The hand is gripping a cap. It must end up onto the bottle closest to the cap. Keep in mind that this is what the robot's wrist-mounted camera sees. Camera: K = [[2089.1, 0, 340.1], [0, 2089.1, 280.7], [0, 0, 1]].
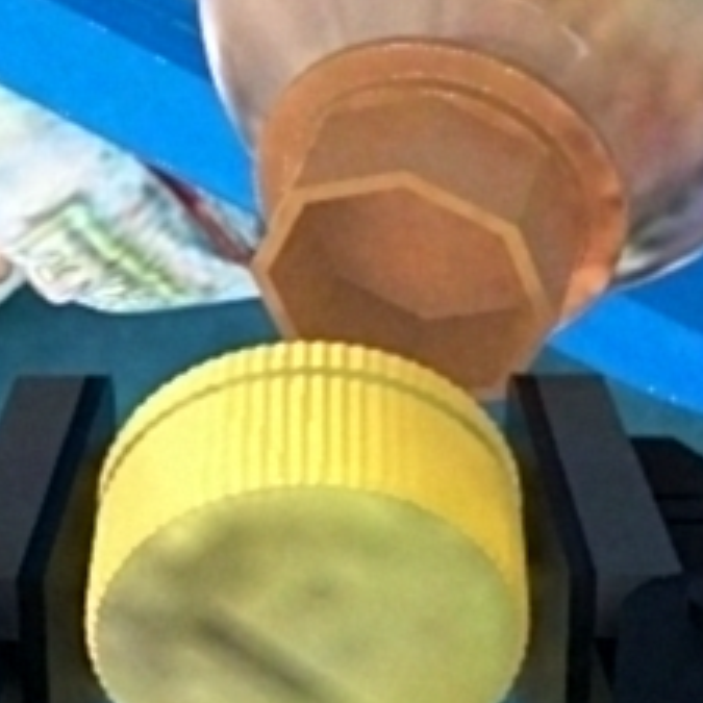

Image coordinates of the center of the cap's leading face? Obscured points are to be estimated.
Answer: [310, 508]

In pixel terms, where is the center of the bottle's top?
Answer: [399, 297]

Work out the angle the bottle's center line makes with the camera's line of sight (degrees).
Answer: 43°

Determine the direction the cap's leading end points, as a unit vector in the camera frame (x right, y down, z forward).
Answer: [-0.01, -0.58, 0.82]

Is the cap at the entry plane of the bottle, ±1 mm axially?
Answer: no

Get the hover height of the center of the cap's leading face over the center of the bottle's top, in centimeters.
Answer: 2.23 cm

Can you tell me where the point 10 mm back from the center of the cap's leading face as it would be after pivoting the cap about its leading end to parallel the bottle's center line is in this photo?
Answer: [270, 612]

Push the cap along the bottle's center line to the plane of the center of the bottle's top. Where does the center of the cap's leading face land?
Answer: [385, 310]

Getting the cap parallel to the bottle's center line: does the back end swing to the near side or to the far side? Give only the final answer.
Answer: far side

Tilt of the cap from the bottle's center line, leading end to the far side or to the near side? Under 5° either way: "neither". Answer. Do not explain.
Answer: far side

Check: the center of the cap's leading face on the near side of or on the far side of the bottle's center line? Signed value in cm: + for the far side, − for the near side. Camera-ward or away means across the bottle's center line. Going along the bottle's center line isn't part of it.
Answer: 0.19

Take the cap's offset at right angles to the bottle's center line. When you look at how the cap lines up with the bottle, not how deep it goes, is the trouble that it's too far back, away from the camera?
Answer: Yes

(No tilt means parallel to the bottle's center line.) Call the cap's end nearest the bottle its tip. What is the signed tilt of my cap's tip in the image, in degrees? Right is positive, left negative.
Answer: -14°
